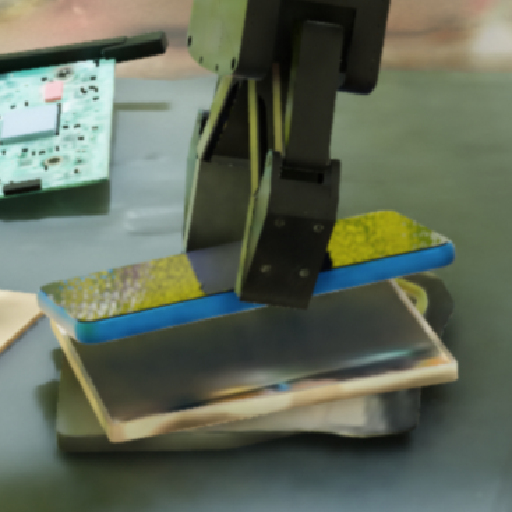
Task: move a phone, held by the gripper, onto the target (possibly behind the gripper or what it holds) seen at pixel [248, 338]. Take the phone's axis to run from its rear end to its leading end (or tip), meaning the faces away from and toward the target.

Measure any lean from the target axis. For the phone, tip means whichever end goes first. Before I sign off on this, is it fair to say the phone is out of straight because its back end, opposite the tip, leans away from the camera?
Yes
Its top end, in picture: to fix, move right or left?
right
